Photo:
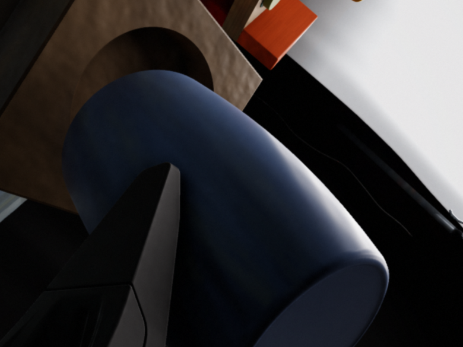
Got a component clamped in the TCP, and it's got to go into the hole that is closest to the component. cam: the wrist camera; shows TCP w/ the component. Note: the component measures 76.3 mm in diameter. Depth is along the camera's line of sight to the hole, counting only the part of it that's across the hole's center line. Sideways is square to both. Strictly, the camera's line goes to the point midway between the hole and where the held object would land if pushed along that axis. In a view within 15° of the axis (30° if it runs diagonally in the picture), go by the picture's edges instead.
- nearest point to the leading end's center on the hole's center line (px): [170, 124]
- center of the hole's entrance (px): [151, 113]
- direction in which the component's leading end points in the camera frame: [-0.51, -0.47, 0.72]
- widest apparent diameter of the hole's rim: 166 px
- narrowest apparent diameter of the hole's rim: 137 px
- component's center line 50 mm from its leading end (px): [205, 214]
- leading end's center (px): [151, 155]
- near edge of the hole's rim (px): [85, 67]

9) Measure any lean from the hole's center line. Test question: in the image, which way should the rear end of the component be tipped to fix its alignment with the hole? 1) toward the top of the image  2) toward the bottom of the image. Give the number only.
1

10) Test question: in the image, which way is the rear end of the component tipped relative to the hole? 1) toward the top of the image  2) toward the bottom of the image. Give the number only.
2
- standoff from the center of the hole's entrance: 15 mm
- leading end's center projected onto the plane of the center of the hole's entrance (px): [134, 142]

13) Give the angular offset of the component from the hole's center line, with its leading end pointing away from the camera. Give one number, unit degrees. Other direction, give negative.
8
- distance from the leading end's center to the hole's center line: 16 mm
